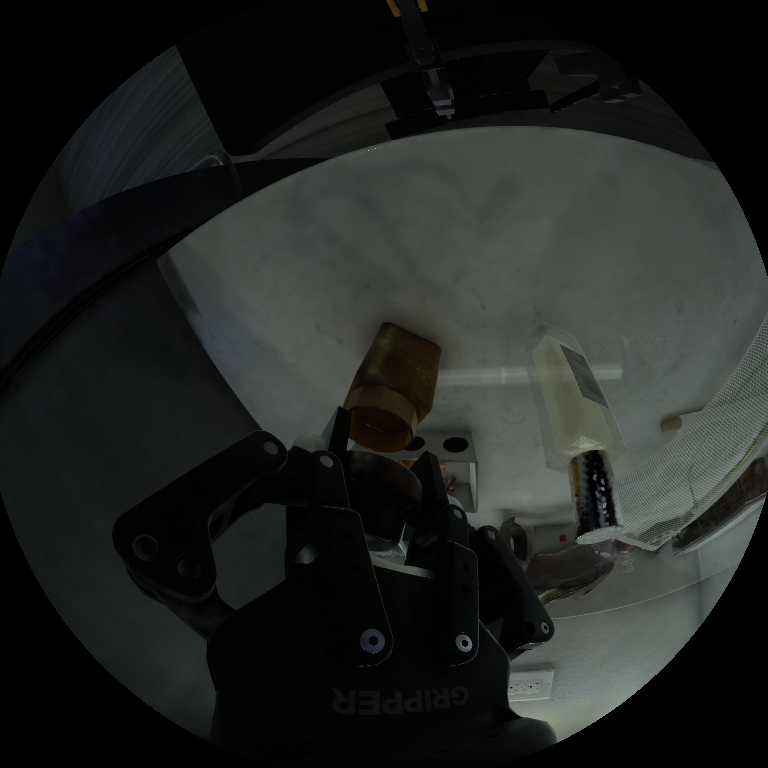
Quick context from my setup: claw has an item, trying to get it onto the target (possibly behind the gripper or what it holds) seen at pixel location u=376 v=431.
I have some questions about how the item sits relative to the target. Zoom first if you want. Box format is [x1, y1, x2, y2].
[290, 360, 490, 560]
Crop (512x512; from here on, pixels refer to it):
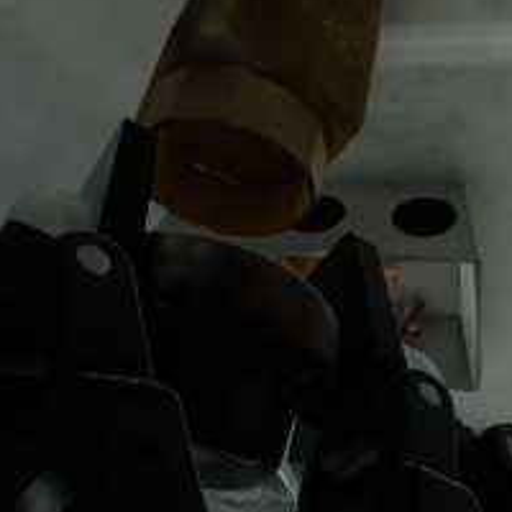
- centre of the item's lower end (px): (214, 301)
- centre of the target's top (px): (220, 183)
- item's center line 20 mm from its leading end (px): (184, 399)
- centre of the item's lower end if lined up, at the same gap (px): (187, 289)
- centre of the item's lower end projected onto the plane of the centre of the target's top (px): (244, 195)
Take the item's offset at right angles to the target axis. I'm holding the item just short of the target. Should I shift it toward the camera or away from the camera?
I should shift it toward the camera.
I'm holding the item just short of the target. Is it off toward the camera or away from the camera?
It's off away from the camera.
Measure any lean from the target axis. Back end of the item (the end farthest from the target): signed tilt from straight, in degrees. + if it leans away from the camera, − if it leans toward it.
-5°
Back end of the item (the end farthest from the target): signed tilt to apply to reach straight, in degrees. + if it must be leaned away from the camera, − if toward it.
5°
